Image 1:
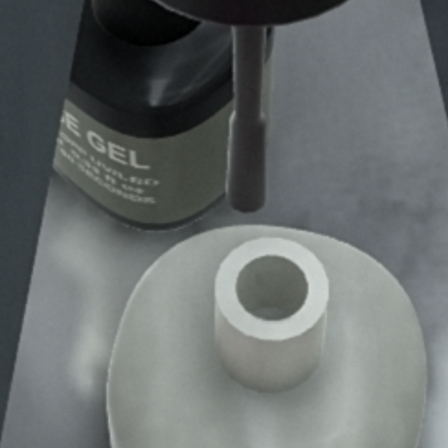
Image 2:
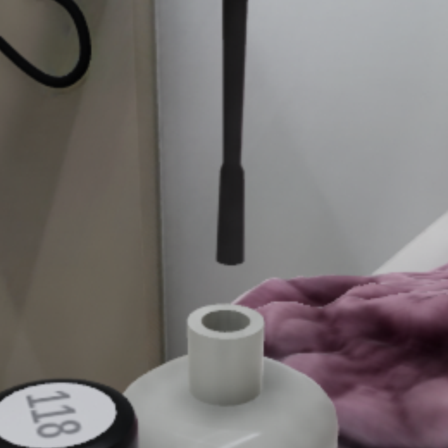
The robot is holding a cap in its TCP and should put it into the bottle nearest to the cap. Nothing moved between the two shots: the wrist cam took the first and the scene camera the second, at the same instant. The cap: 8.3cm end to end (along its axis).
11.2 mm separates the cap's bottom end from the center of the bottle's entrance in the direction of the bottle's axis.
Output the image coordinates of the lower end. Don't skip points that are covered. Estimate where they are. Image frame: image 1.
(247, 194)

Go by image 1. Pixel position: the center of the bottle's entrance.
(271, 287)

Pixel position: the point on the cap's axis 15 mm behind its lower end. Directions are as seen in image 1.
(248, 99)

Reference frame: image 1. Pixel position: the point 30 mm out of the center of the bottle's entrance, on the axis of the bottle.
(280, 104)

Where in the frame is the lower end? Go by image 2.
(230, 259)

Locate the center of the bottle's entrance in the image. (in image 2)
(225, 321)

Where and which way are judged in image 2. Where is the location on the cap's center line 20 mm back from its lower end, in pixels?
(233, 105)

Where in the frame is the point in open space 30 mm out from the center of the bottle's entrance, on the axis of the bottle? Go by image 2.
(227, 106)

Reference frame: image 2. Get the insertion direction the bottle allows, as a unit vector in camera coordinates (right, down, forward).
[-0.02, 0.81, 0.59]

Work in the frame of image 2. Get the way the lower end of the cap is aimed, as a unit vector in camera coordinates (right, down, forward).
[-0.03, 0.81, 0.59]

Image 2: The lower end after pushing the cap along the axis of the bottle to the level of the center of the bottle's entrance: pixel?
(229, 334)

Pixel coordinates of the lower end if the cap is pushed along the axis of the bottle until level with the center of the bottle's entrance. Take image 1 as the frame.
(245, 257)

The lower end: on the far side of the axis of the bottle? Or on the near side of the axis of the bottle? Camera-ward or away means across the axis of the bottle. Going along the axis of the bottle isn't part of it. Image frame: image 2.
near side

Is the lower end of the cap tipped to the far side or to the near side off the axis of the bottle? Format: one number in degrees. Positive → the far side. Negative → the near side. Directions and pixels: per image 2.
0

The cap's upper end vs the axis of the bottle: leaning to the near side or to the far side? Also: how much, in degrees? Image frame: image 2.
0°

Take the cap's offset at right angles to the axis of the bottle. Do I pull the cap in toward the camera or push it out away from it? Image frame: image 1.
Pull it in toward the camera, 3.2 mm.

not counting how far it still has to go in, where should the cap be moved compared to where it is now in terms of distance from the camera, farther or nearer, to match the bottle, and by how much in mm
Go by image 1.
nearer, 3.2 mm
